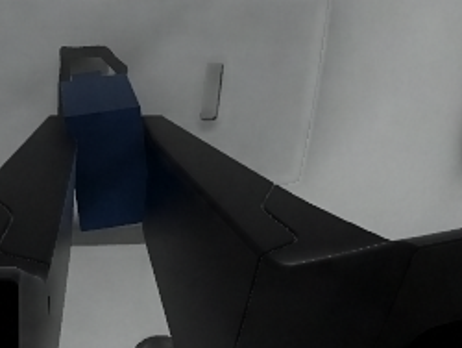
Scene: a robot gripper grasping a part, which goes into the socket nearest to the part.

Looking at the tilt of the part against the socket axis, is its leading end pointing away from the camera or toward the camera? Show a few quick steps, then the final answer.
If it were straight, the part would be seen about 25° from end-on
It's seen about 22° from end-on
Its tail end leans 25 - 22 = 3° toward the camera, so its leading end points away from the camera
Answer: Away
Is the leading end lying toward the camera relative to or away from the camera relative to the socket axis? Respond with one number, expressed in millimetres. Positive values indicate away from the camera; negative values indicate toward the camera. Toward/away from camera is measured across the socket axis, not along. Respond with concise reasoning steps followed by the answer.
Leading end at x=94, y=111, socket at x=91, y=96
Gap along the axis ≈ 13.3 mm
Pushed straight in, it lands at x=88, y=85
Its miss has a component of 11.2 px toward the camera
Scale that way ≈ 4.18 px/mm
Offset = 11.2 / 4.18 = 2.7 mm
Answer: -2.7
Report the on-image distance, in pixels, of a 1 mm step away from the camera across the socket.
4.1
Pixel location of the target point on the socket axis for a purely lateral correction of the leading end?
x=98, y=122
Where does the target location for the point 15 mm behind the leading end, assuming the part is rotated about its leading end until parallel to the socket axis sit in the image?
x=103, y=145
